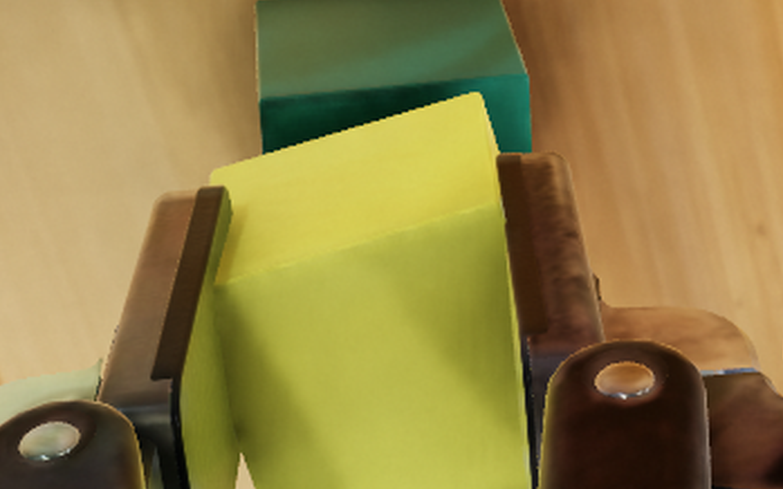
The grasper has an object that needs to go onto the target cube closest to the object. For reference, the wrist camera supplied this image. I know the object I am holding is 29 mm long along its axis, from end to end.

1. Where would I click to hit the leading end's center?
(385, 252)
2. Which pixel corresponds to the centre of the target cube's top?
(402, 208)
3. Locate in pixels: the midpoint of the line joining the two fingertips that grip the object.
(368, 243)
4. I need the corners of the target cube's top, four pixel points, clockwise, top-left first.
(256, 99), (531, 73), (540, 311), (277, 340)
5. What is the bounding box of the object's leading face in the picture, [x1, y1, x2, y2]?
[209, 88, 555, 411]
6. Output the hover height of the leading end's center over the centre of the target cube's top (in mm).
10.0
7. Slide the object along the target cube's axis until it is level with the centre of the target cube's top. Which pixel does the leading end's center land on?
(378, 206)
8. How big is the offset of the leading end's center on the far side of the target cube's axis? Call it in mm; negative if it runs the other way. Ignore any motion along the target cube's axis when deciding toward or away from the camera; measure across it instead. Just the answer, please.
-0.9
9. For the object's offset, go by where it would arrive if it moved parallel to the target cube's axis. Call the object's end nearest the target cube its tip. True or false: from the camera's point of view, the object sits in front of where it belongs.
True
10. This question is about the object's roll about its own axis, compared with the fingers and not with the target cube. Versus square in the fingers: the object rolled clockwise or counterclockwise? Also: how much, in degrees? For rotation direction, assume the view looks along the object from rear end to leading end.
11° counterclockwise
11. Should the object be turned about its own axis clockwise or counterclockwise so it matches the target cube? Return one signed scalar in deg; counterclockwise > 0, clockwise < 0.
-13
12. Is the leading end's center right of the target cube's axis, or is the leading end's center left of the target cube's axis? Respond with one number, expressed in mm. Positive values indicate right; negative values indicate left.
-2.6
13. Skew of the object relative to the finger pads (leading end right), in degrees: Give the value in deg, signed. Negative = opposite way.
+1
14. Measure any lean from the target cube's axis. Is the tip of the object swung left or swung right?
It's swung right.
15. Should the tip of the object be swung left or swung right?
It should be swung left.
